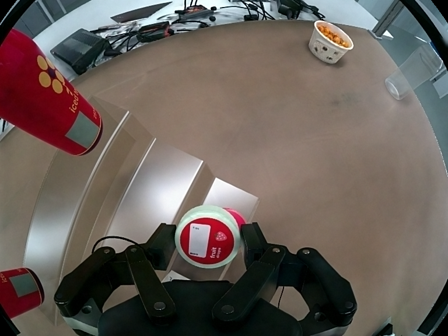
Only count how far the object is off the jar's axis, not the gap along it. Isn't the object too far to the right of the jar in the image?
No

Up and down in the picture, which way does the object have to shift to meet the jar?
Down

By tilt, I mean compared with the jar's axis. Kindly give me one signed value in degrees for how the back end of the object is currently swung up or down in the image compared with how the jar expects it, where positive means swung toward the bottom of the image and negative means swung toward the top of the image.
+18°

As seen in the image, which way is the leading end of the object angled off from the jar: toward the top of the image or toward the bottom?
top
